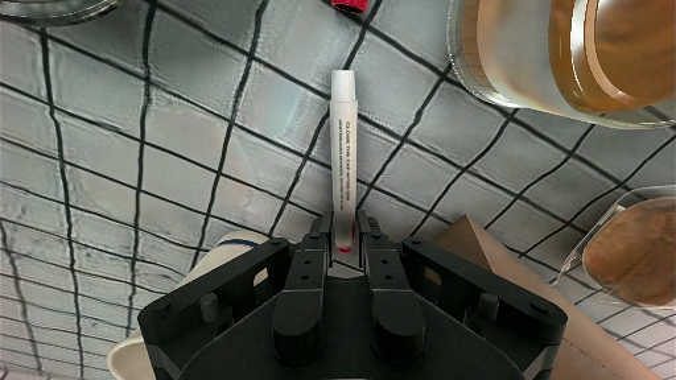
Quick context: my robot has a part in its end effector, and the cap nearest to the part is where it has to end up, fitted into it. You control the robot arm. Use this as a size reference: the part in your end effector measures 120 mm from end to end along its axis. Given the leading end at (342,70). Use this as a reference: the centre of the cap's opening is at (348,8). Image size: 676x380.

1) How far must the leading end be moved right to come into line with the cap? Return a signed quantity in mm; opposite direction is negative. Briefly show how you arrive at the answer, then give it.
Leading end at (342,70), cap at (348,8)
Gap along the axis ≈ 24.3 mm
Pushed straight in, it lands at (353,9)
Its miss has a component of 4.9 px right
Scale that way ≈ 2.25 px/mm
Offset = 4.9 / 2.25 = 2.2 mm
So: -2.2
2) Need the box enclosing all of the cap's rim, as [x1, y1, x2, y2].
[334, 3, 363, 12]
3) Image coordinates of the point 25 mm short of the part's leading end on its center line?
(343,121)
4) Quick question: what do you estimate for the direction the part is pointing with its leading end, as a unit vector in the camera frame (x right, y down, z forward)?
[-0.02, -0.87, -0.49]
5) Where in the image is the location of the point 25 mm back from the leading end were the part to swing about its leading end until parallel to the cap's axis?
(334,120)
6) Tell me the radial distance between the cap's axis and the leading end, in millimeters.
2.2
